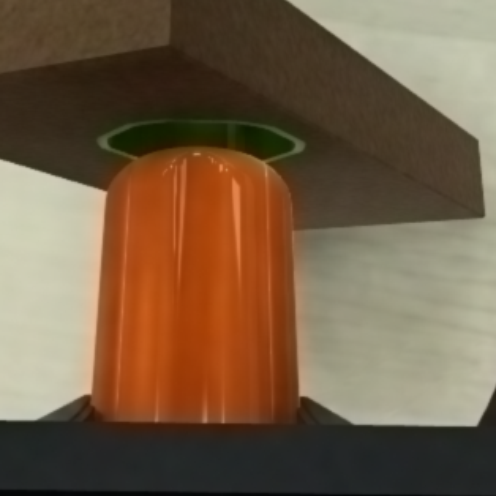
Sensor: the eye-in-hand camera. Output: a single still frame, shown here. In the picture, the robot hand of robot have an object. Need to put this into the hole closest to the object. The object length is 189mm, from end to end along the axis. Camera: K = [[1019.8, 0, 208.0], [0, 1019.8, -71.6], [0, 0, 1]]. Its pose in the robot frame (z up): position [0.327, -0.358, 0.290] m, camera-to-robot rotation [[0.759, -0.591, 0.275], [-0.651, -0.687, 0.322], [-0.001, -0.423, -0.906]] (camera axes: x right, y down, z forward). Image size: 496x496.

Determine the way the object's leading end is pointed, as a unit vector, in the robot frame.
[0.65, 0.74, -0.18]
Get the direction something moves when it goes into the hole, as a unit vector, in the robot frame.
[0.67, 0.75, 0.00]
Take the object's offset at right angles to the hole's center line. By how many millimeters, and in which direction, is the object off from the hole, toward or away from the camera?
20.4 mm toward the camera
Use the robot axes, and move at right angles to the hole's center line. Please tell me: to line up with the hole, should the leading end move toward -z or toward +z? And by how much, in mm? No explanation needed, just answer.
-z, 20.4 mm
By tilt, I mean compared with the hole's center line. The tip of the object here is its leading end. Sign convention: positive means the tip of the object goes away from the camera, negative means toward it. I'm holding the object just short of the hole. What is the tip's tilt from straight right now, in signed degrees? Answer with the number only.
10
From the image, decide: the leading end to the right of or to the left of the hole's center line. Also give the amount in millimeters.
left, 0.2 mm
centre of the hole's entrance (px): [201, 144]
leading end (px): [199, 170]
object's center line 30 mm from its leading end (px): [195, 369]
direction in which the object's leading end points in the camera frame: [0.01, -0.81, 0.58]
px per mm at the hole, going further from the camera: 1.3
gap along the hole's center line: 8.9 mm
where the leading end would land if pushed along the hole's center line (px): [200, 116]
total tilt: 10 degrees
